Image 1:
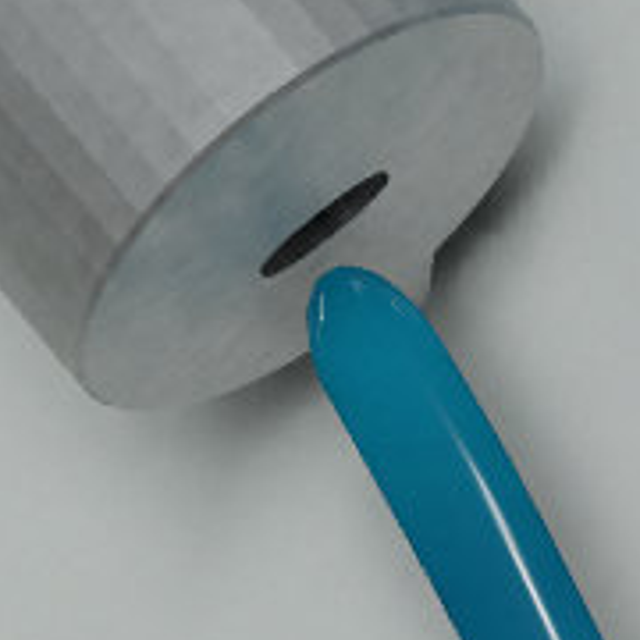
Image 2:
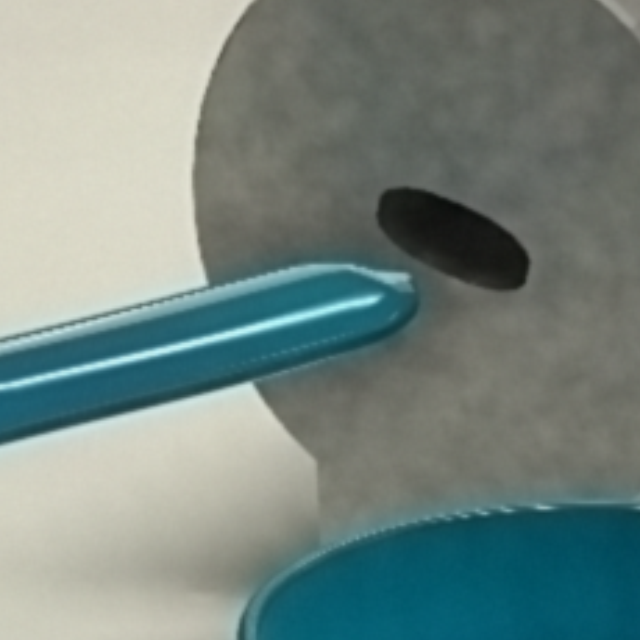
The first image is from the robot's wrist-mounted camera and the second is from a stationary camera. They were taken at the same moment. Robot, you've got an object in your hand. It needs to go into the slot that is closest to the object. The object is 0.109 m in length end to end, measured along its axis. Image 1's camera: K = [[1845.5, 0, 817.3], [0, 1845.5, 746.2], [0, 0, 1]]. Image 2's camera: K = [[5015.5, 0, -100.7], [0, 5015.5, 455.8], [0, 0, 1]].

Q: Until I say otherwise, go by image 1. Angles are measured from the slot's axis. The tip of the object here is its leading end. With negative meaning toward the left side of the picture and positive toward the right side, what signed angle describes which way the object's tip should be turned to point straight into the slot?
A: -12°

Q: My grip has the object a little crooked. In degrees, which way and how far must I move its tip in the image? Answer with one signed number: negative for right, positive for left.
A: 12°

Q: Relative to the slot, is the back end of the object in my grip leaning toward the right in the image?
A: No

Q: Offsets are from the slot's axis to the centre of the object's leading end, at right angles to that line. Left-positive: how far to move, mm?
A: -2.3 mm

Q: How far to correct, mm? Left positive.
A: -2.3 mm

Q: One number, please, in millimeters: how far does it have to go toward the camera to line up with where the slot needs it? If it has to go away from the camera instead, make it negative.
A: +4.3 mm
